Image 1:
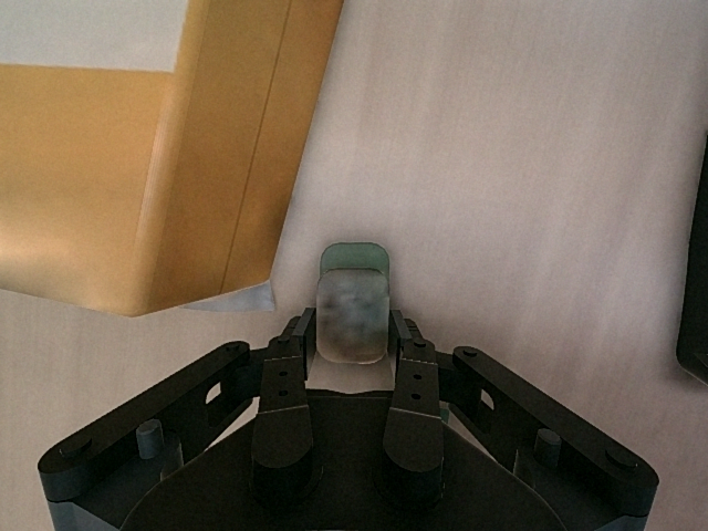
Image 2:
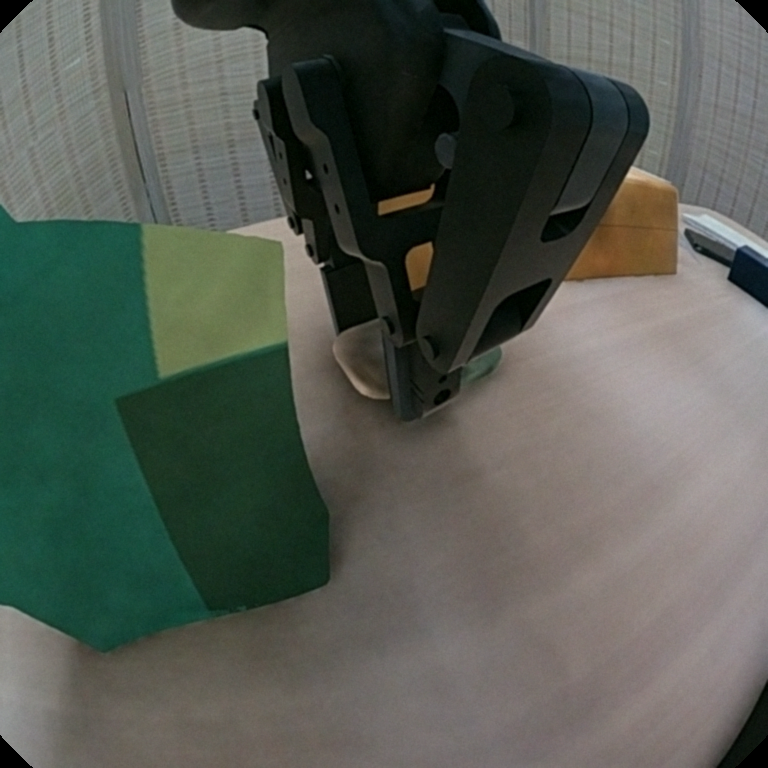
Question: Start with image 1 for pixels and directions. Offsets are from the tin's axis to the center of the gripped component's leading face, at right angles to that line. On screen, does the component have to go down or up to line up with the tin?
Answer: Up
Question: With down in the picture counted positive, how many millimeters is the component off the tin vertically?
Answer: 12.7 mm
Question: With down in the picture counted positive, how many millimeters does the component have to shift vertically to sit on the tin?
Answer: -12.7 mm
